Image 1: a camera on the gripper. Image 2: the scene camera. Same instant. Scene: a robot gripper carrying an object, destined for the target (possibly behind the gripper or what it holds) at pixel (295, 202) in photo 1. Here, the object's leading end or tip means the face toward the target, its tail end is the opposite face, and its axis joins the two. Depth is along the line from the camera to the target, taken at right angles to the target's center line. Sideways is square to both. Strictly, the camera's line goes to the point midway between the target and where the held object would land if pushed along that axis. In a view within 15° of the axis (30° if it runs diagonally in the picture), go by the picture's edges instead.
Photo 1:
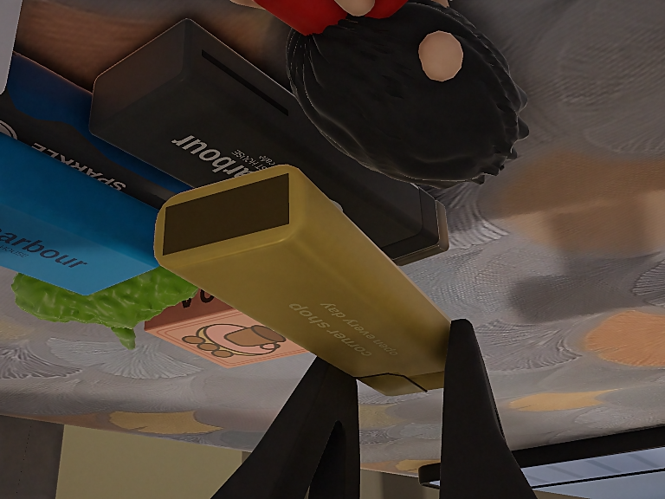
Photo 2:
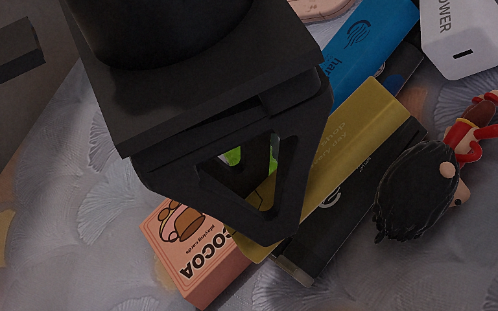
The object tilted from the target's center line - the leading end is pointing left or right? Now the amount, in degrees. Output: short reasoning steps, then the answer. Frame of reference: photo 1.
Leading end at (347, 277)
10 mm back along its center line: (350, 331)
If it were straight, that would be at (350, 330)
The difference has a component of 0.3 px left
At about 5.8 px/mm, that's 0.3 / 5.8 = 0.1 mm
Its tail end leans asin(0.1 / 10) = 1° that way, so its leading end points right
=> 1° right

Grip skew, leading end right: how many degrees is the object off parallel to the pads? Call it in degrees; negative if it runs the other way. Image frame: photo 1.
-1

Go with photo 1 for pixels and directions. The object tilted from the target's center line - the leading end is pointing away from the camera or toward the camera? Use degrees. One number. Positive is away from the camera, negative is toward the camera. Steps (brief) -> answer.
If it were straight, the object would be seen about 66° from end-on
It's seen about 67° from end-on
Its tail end leans 67 - 66 = 1° away from the camera, so its leading end points toward the camera
=> -1

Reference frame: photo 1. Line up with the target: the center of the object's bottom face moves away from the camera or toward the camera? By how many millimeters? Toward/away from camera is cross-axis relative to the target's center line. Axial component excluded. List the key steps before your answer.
Photo 1: leading end at (347, 277), target at (295, 202)
Photo 2: leading end at (323, 177), target at (336, 184)
Let g be the gap along the axis, d the offset away from photo 1's camera, and s the offset to the right in photo 1
s ≈ 9.2 mm
In photo 1 it looks 13.5 mm out along the axis: 0.87 g + 0.5 d - 0.02 s = 13.5
In photo 2 it looks 1.5 mm across the axis (down is positive): 0.86 d + 0.5 s = 1.5
Solving: g = 17.8 mm, d = -3.6 mm
=> 3.6 mm away

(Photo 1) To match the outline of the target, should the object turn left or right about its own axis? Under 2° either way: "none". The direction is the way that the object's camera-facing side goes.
Left

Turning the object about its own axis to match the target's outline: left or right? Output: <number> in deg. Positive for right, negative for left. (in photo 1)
-12

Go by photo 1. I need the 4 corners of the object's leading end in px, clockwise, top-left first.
(159, 194), (294, 155), (469, 331), (378, 347)

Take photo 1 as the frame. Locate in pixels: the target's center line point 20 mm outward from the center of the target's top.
(297, 298)

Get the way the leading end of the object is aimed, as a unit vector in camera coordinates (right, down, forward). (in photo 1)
[-0.03, -0.90, 0.42]

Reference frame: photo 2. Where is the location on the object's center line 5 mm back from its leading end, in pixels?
(315, 171)

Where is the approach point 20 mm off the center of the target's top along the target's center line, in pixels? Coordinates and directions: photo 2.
(309, 159)

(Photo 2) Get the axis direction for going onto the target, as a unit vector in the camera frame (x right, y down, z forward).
[0.57, 0.49, 0.66]

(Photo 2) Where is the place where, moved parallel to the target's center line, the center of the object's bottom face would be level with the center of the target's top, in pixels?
(346, 199)

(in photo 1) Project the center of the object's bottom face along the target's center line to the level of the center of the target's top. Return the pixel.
(343, 191)
